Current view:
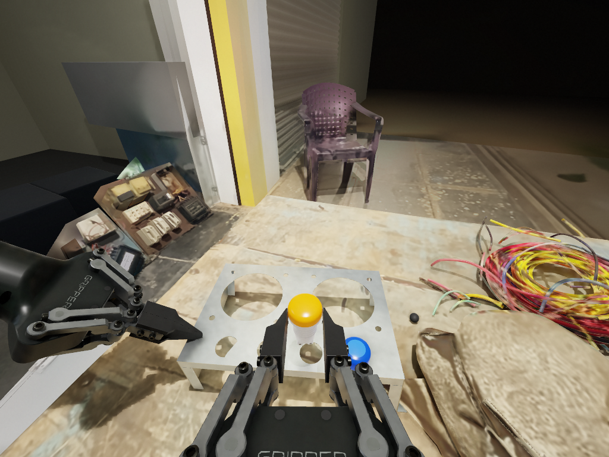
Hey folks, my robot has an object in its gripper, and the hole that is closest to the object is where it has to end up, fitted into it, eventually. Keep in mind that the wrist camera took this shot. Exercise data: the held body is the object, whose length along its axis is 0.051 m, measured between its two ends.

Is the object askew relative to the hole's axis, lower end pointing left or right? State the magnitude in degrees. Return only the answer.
0°
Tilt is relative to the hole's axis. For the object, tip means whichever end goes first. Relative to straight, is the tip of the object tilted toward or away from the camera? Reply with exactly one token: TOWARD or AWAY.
AWAY
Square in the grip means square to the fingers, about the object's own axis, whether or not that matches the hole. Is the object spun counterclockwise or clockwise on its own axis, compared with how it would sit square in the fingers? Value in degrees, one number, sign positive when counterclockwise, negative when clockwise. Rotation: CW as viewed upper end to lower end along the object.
+5
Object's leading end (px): (304, 339)
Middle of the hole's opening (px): (311, 352)
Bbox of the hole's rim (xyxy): [299, 342, 322, 363]
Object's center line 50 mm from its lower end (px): (305, 304)
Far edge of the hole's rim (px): (310, 341)
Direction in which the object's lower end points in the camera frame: [0.00, 0.80, 0.60]
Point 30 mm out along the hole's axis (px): (311, 333)
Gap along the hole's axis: 21.1 mm
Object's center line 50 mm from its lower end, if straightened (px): (304, 302)
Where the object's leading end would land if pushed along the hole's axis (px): (304, 352)
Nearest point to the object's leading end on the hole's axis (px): (311, 339)
